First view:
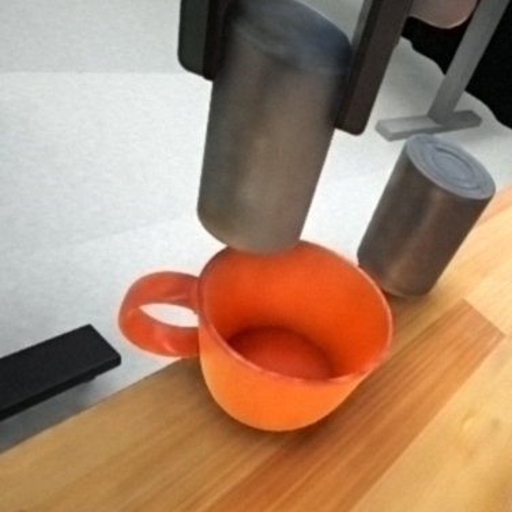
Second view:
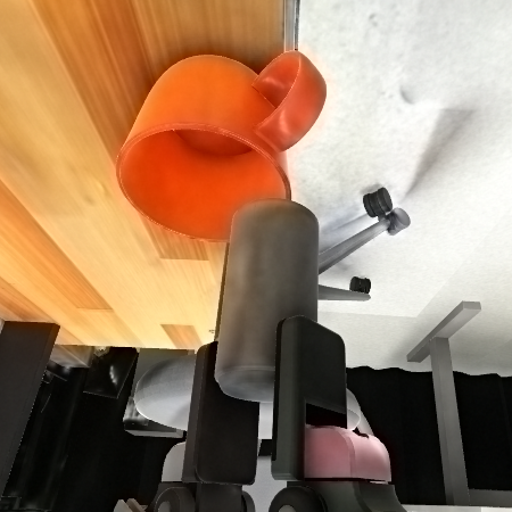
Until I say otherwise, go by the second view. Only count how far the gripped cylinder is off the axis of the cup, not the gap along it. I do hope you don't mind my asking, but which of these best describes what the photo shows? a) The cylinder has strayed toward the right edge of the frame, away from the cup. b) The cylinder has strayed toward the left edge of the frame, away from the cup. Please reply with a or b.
a

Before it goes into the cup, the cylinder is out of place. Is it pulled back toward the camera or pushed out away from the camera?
Pulled back
